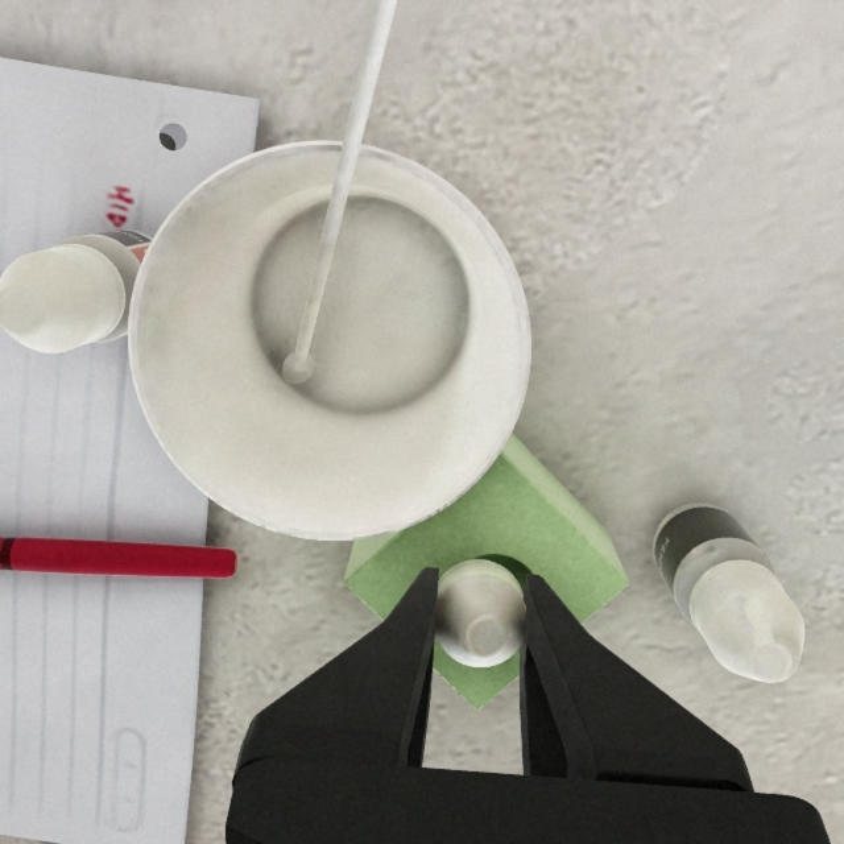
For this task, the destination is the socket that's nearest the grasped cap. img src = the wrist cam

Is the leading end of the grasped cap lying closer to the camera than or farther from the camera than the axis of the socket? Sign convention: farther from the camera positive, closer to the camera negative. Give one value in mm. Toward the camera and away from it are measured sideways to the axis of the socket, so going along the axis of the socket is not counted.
-0.4
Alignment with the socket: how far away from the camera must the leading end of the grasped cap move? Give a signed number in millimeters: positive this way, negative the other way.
0.4
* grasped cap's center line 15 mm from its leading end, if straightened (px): [479, 637]
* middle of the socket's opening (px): [493, 598]
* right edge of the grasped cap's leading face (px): [524, 601]
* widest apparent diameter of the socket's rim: 95 px
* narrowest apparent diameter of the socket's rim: 87 px
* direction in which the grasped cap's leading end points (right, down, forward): [0.03, -0.02, 1.00]
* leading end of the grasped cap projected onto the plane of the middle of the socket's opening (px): [477, 597]
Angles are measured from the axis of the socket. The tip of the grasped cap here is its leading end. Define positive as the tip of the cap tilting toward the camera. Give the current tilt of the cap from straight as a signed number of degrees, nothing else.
-13
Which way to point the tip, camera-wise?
Toward the camera.
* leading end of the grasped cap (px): [478, 604]
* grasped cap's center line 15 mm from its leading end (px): [480, 621]
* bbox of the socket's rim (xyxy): [445, 554, 540, 641]
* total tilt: 13°
